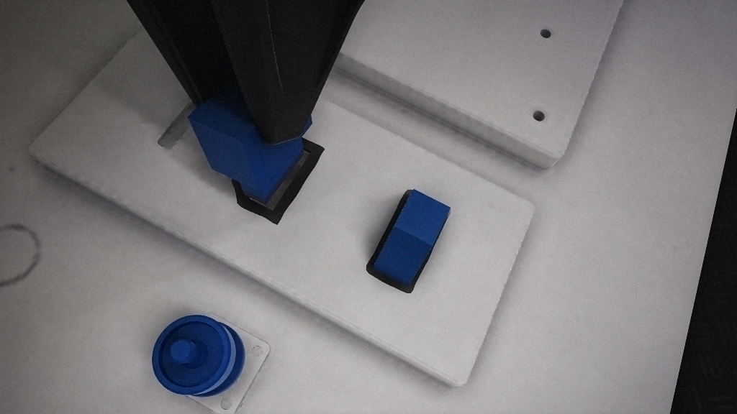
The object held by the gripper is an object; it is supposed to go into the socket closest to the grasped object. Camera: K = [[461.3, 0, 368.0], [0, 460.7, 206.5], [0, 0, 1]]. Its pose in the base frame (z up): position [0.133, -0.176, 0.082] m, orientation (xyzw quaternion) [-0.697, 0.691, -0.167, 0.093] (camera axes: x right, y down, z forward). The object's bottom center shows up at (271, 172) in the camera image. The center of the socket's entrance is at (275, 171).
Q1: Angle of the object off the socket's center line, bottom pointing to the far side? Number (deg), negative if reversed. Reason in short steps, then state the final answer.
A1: If it were straight, the object would be seen about 26° from end-on
It's seen about 37° from end-on
Its tail end leans 37 - 26 = 11° to the far side, so its bottom points to the near side
So: -11

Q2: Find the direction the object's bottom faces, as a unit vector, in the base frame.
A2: [-0.17, -0.08, -0.98]

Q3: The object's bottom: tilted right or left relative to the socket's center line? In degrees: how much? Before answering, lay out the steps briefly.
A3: Bottom at (271, 172)
10 mm back along its center line: (264, 145)
If it were straight, that would be at (267, 152)
The difference has a component of 1.9 px left
At about 4.67 px/mm, that's 1.9 / 4.67 = 0.4 mm
Its tail end leans asin(0.4 / 10) = 2° that way, so its bottom points right
So: right, 2°

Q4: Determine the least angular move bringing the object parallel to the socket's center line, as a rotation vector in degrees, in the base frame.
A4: [5, -10, 0]

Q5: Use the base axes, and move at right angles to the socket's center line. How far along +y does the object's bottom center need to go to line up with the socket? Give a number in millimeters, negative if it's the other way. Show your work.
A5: Move right ≈ 0.9 mm, along [0.23, -0.97, 0.00]
Move to the far side ≈ 2.1 mm, along [0.97, 0.23, 0.00]
y: 0.9 × -0.97 + 2.1 × 0.23 = -0.4 mm
So: -0.4

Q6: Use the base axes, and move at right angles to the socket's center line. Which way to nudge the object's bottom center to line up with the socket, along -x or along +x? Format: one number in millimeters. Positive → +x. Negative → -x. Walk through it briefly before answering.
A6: Move right ≈ 0.9 mm, along [0.23, -0.97, 0.00]
Move to the far side ≈ 2.1 mm, along [0.97, 0.23, 0.00]
x: 0.9 × 0.23 + 2.1 × 0.97 = 2.2 mm
So: 2.2

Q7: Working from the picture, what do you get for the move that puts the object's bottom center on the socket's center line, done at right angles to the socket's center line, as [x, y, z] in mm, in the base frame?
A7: [2.2, -0.3, 0.0]

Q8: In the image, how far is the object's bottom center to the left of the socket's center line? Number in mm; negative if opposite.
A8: 0.9

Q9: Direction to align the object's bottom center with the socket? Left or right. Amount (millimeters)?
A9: right, 0.9 mm

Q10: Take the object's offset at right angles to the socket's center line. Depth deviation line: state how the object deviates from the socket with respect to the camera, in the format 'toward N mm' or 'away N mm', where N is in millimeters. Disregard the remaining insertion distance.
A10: toward 2.1 mm

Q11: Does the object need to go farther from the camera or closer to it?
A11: Farther from the camera, by 2.1 mm.

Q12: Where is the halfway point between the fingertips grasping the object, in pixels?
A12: (253, 128)

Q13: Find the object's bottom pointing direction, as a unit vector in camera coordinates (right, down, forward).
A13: [-0.02, 0.51, 0.86]

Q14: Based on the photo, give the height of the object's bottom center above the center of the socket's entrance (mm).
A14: 4.3 mm

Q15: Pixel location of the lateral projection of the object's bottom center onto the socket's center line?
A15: (273, 163)

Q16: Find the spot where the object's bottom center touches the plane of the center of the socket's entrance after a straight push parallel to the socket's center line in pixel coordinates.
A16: (273, 179)
